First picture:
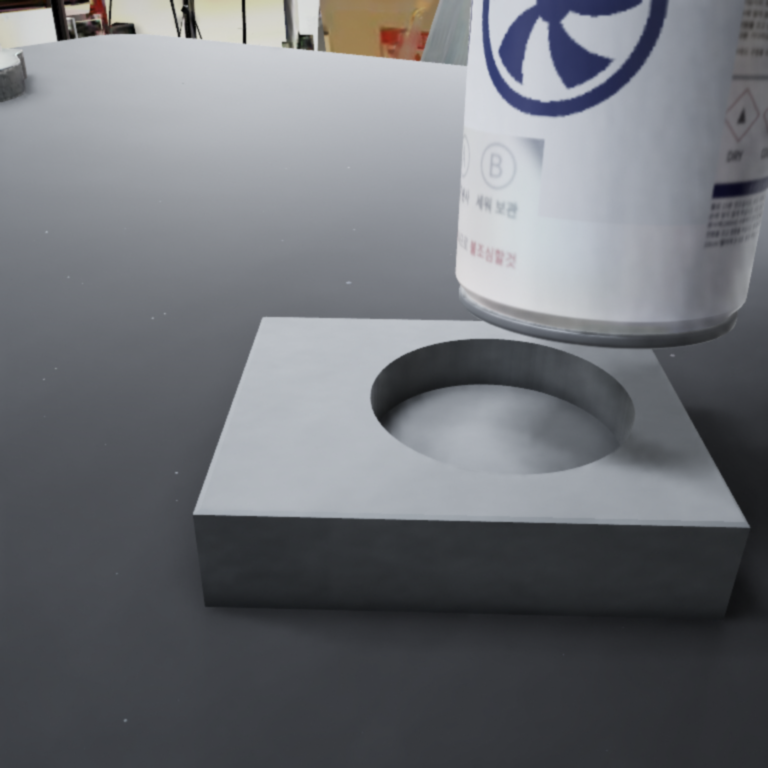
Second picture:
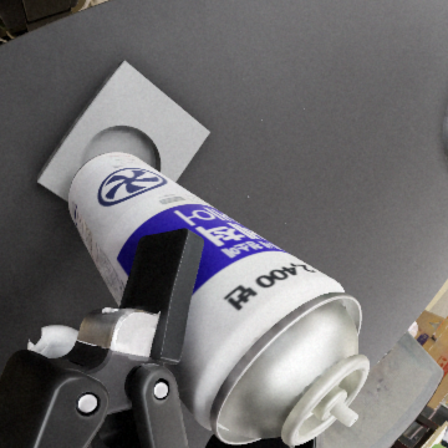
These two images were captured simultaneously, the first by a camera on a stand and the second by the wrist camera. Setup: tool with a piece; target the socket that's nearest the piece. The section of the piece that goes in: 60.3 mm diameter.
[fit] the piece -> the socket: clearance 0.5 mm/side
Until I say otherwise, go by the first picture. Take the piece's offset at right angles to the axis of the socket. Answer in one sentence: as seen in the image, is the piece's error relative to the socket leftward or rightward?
Its error is rightward.
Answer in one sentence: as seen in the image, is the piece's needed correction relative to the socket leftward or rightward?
Its needed correction is leftward.
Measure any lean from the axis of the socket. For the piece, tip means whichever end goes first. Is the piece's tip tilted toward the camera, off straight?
Yes.
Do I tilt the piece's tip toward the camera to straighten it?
No.
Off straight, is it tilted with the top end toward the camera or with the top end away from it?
Top away
